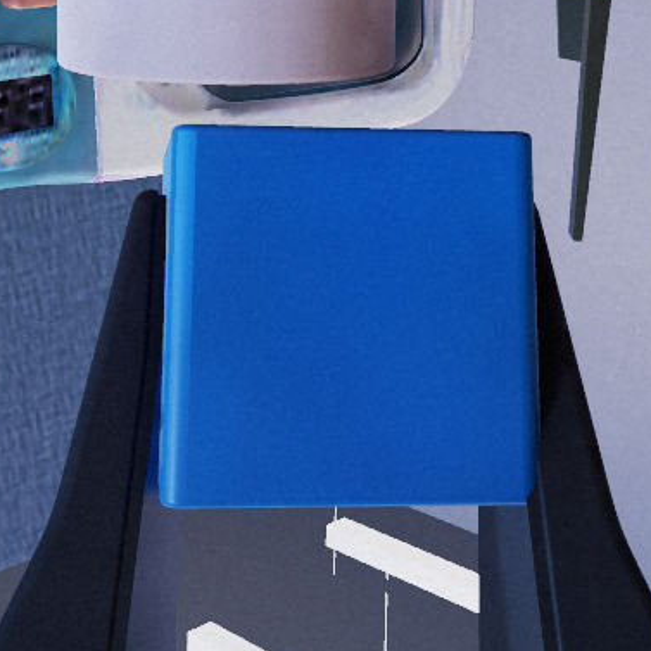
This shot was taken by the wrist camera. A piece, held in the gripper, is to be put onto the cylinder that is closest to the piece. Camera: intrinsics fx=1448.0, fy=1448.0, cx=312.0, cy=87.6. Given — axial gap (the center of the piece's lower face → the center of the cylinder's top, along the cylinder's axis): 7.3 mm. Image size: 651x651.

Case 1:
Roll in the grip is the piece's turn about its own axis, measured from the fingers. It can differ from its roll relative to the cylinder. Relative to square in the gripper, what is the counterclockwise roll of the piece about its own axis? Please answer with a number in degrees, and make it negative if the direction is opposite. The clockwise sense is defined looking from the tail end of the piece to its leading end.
-7
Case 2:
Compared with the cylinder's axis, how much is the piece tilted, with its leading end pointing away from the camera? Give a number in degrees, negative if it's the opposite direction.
15
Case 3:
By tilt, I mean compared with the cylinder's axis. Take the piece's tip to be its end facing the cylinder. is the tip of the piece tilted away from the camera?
yes
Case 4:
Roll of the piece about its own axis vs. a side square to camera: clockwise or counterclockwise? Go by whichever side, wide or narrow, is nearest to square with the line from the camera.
Clockwise
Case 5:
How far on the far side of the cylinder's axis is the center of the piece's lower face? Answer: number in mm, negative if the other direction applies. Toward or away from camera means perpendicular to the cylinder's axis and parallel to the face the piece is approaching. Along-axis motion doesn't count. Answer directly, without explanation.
2.8
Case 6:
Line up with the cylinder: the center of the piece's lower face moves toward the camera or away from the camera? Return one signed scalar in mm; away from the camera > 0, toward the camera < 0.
-2.8
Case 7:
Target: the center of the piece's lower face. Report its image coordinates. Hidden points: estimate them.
(332, 145)
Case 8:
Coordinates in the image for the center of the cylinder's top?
(227, 64)
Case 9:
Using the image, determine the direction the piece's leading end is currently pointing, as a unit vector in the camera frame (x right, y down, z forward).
[0.01, -0.99, 0.14]
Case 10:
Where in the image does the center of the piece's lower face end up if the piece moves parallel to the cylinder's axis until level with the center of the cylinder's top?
(333, 62)
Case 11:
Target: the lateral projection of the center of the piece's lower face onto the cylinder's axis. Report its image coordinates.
(226, 149)
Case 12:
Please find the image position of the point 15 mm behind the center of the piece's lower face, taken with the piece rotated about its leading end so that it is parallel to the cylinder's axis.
(329, 310)
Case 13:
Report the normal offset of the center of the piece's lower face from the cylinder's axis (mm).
9.6 mm
